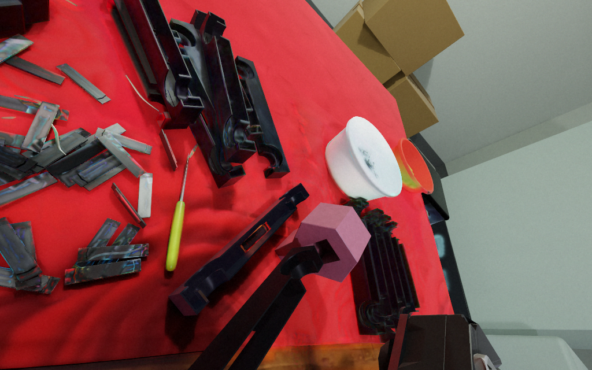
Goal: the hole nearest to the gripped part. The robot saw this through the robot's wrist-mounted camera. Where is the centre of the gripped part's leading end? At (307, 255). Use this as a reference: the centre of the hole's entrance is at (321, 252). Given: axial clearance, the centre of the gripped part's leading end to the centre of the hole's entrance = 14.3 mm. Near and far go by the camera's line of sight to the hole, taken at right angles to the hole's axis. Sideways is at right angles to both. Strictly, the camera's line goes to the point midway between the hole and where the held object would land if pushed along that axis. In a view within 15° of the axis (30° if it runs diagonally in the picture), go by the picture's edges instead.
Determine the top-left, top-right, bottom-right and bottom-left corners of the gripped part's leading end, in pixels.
(292, 248), (314, 245), (323, 263), (301, 265)
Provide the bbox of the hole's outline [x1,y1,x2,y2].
[303, 238, 340, 265]
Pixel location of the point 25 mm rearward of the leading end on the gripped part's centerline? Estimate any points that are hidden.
(294, 272)
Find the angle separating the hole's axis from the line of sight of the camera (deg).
48°
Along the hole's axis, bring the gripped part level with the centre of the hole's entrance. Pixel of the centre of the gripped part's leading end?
(314, 247)
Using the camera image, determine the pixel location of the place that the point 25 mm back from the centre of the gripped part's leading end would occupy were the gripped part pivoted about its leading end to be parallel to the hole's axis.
(294, 272)
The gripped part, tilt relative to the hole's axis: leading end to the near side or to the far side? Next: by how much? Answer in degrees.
0°
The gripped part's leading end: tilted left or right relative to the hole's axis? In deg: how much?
Left, 1°
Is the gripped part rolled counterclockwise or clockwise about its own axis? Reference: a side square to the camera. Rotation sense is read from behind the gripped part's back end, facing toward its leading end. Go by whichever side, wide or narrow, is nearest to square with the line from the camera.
Clockwise
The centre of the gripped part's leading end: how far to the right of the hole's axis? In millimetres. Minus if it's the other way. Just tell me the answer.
-9.3
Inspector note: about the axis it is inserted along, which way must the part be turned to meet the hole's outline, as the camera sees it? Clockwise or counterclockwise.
counterclockwise
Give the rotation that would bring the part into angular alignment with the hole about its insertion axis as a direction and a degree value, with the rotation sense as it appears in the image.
anticlockwise 9 deg
